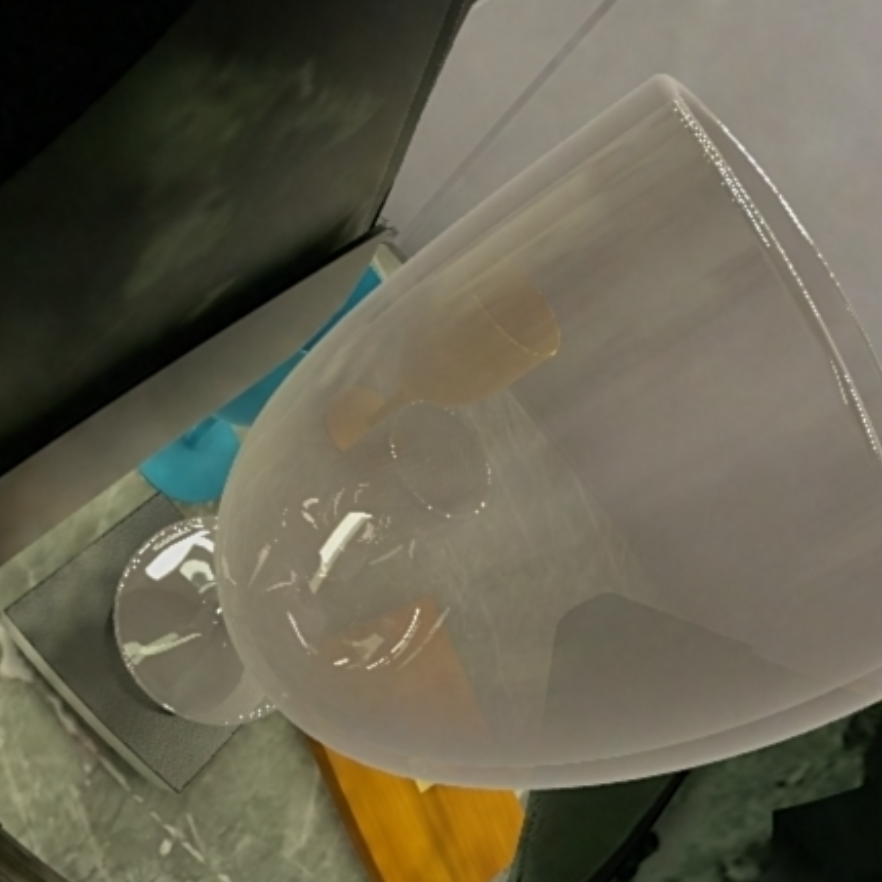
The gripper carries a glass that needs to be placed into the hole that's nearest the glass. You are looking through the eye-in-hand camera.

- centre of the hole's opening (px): (177, 644)
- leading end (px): (220, 619)
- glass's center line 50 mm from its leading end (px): (287, 601)
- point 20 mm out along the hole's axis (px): (191, 638)
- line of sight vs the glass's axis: 19°
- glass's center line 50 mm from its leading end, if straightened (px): (295, 585)
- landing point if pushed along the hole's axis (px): (148, 649)
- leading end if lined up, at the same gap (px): (260, 610)
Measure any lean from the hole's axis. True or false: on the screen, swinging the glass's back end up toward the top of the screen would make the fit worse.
False
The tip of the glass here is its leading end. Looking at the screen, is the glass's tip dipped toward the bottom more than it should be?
No
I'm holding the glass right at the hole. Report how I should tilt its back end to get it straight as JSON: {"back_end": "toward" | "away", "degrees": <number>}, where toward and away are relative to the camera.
{"back_end": "away", "degrees": 4}
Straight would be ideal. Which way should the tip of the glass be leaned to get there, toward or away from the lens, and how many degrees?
Toward the lens, 4°
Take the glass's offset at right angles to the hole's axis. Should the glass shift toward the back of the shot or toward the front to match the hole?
Toward the back
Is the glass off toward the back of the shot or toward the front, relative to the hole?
Toward the front
